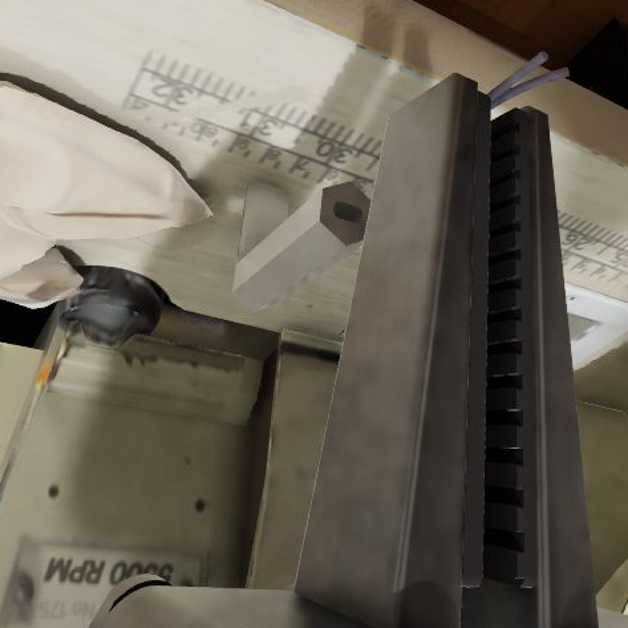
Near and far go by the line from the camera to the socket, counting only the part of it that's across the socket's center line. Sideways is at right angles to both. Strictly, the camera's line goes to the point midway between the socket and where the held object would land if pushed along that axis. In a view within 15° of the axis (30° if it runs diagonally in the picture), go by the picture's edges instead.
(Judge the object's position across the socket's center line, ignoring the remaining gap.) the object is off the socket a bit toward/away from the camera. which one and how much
toward, 2.3 mm
